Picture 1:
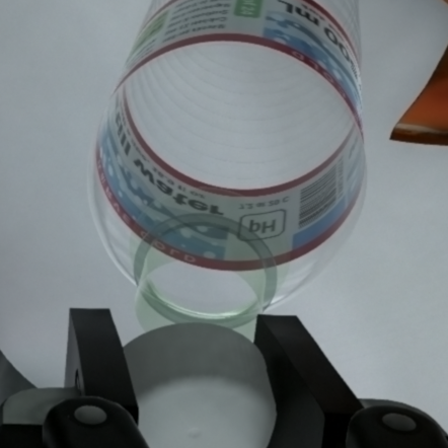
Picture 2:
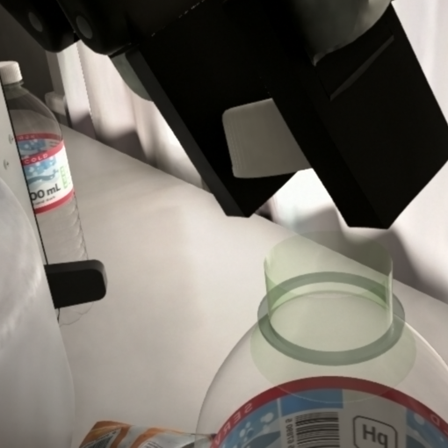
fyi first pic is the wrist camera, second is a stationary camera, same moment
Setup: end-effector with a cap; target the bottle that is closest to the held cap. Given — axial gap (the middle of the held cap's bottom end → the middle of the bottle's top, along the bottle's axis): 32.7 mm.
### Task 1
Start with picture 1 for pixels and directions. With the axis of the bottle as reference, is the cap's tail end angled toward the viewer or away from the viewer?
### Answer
away

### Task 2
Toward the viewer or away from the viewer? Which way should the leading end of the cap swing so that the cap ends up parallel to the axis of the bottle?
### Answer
away

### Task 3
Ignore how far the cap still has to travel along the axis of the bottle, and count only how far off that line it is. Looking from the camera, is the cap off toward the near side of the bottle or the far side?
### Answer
Near side

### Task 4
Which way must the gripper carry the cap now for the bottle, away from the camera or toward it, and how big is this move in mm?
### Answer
Away from the camera, 2.4 mm.

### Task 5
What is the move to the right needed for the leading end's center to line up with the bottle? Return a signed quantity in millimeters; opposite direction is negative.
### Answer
-0.3

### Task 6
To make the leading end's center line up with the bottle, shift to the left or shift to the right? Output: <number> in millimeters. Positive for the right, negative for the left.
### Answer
-0.3

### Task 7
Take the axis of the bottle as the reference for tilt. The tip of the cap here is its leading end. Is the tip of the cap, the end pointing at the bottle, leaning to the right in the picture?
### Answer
No

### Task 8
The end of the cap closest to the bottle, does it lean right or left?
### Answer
It leans left.

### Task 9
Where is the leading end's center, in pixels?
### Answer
(184, 381)

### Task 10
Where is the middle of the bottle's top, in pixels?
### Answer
(203, 276)

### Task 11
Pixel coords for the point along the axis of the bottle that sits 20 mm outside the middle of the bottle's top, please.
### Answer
(190, 342)

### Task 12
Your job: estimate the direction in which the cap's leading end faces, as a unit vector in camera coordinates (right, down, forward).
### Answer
[-0.02, -0.60, 0.80]

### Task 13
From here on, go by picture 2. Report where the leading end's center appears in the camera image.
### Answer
(311, 157)

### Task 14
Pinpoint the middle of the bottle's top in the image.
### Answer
(329, 309)

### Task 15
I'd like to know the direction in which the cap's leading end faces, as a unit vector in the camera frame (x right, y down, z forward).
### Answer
[0.23, 0.97, 0.11]

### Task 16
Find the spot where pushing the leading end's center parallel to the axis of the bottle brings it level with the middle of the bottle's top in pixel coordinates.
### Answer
(319, 314)

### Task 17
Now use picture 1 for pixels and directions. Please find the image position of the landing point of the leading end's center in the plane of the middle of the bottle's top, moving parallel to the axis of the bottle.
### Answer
(207, 267)

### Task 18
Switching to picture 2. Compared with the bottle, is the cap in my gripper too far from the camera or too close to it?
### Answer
It's too close to the camera.

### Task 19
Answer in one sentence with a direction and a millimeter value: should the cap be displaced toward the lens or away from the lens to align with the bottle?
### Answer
It should be displaced 1.5 mm away from the lens.
